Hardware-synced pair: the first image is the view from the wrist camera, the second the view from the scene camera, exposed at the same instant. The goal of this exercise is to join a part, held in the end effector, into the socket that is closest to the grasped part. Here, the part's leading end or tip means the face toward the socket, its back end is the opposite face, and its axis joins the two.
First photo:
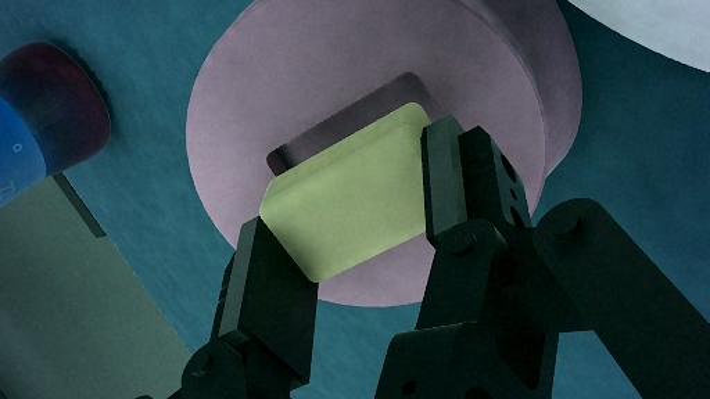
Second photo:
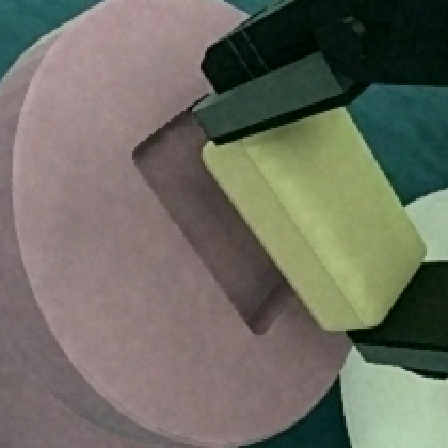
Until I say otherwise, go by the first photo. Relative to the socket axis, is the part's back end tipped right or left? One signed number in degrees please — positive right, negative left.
0
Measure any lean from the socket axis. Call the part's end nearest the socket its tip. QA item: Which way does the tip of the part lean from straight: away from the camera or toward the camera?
The tip leans 5° toward the camera.
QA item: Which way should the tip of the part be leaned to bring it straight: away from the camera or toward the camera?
The tip should be leaned 5° away from the camera.
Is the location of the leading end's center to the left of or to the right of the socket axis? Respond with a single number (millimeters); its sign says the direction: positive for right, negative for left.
1.9
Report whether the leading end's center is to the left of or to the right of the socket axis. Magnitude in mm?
1.9 mm right
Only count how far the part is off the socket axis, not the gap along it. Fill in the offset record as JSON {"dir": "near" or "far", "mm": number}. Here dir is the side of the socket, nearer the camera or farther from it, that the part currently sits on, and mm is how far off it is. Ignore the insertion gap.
{"dir": "near", "mm": 1.8}
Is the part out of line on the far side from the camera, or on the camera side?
On the camera side, 1.8 mm.
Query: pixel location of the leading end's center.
(366, 178)
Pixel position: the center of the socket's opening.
(363, 157)
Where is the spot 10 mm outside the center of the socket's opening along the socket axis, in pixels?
(359, 175)
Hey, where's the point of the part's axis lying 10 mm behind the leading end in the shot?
(361, 201)
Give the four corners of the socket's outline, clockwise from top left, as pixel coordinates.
(259, 158), (412, 68), (470, 157), (320, 237)
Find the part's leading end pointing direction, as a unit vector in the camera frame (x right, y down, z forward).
[0.12, -0.53, 0.84]
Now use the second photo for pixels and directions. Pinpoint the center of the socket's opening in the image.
(236, 215)
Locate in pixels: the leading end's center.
(295, 214)
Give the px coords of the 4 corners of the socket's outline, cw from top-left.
(127, 154), (211, 84), (319, 262), (260, 344)
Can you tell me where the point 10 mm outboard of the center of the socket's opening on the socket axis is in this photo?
(271, 207)
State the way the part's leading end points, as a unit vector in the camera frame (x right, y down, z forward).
[-0.73, 0.13, 0.67]
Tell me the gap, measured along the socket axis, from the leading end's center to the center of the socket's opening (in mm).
14.5
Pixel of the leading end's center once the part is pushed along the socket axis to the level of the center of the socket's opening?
(242, 226)
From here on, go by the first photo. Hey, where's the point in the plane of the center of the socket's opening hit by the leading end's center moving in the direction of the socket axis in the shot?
(372, 153)
